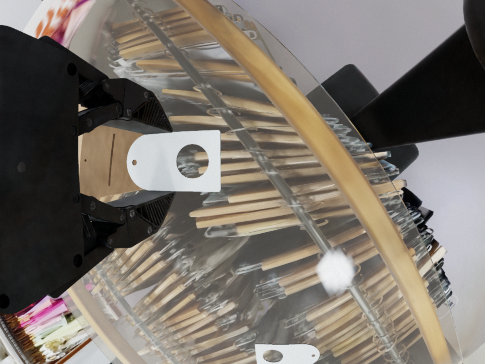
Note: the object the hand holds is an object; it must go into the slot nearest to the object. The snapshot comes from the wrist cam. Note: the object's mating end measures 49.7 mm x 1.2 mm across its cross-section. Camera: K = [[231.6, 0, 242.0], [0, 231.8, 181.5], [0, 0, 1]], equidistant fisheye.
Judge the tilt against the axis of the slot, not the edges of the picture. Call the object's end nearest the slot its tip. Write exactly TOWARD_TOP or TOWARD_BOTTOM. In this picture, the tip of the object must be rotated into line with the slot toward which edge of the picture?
TOWARD_TOP

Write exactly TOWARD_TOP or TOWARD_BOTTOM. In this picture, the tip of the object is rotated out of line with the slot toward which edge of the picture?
TOWARD_BOTTOM

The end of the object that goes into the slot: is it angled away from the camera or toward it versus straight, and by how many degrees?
Toward the camera, 5°

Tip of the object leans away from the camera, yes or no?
No
